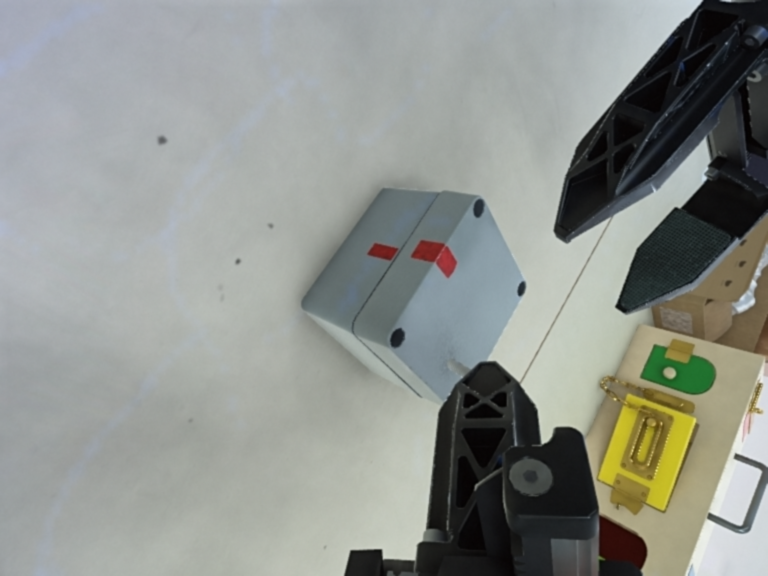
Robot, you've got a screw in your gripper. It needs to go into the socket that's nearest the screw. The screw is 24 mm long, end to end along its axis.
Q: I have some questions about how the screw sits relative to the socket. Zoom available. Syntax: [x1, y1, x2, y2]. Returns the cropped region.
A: [350, 270, 490, 410]
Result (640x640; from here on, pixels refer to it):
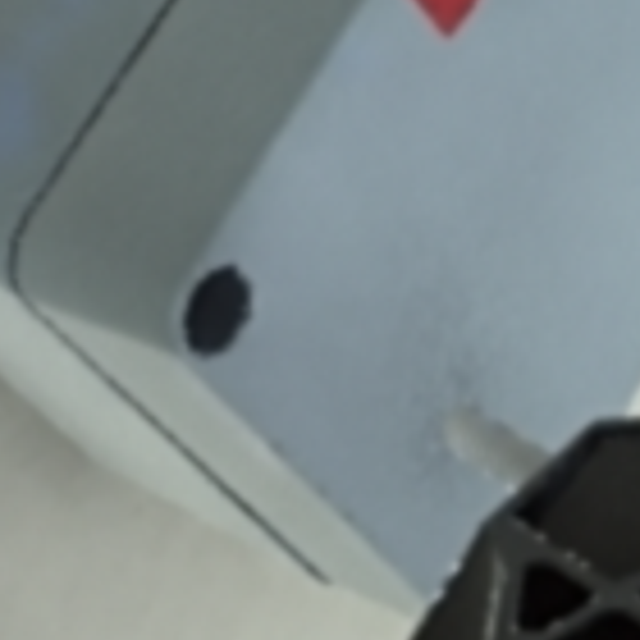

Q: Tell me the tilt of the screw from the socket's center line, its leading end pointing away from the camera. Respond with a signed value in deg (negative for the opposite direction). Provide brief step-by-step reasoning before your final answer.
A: Leading end at [459, 425]
10 mm back along its center line: [541, 479]
If it were straight, that would be at [558, 466]
The difference has a component of 9.1 px nearer to the camera
At about 6.48 px/mm, that's 9.1 / 6.48 = 1.4 mm
Its rear end leans asin(1.4 / 10) = 8° that way, so its leading end points further from the camera
So: 8

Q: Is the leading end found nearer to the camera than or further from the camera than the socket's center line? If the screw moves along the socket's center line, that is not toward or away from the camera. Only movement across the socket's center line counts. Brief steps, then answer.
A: Leading end at [459, 425], socket at [219, 312]
Gap along the axis ≈ 20.5 mm
Pushed straight in, it lands at [278, 349]
Its miss has a component of 68.5 px further from the camera
Scale that way ≈ 7.13 px/mm
Offset = 68.5 / 7.13 = 9.6 mm
So: further

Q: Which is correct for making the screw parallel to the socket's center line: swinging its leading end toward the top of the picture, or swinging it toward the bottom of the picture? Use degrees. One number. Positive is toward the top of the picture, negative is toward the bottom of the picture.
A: -8
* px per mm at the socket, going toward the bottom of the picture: 11.7
